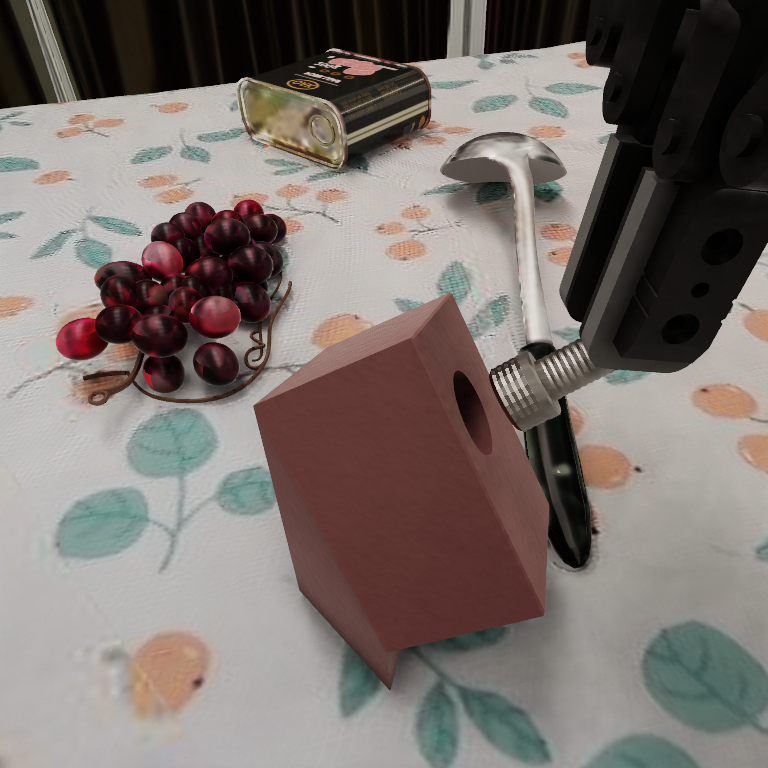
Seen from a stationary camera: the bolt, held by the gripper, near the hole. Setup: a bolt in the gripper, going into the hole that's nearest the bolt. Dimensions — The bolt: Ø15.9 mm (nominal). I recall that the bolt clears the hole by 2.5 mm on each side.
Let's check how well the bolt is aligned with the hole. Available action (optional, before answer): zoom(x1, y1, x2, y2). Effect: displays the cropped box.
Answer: zoom(370, 270, 580, 480)
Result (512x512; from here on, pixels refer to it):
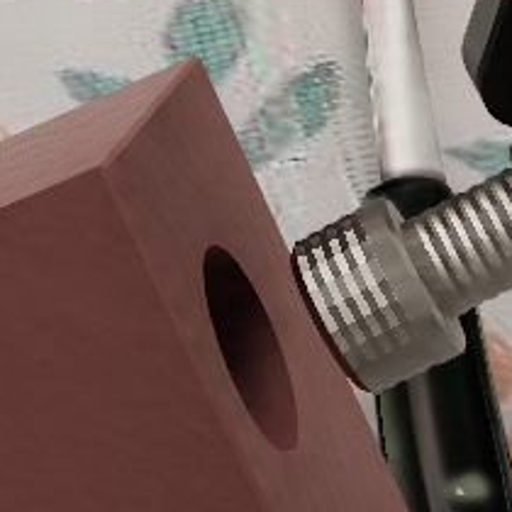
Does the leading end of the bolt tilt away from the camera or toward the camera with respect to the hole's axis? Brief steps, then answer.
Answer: If it were straight, the bolt would be seen about 78° from end-on
It's seen about 81° from end-on
Its back end leans 81 - 78 = 3° away from the camera, so its leading end points toward the camera
=> toward
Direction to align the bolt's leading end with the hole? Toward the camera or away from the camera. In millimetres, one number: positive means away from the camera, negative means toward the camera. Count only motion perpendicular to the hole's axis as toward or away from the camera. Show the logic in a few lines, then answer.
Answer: Leading end at (328, 321), hole at (252, 347)
Gap along the axis ≈ 7.8 mm
Pushed straight in, it lands at (251, 349)
Its miss has a component of 1.5 px toward the camera
Scale that way ≈ 2.75 px/mm
Offset = 1.5 / 2.75 = 0.5 mm
=> 0.5
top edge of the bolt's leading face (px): (287, 245)
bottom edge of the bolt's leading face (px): (369, 399)
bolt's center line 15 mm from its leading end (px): (477, 245)
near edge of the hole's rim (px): (223, 358)
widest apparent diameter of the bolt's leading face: 174 px
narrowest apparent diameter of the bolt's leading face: 28 px
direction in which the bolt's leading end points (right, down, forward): [-0.83, 0.46, 0.31]
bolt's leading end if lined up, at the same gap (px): (328, 319)
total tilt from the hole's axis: 7 degrees
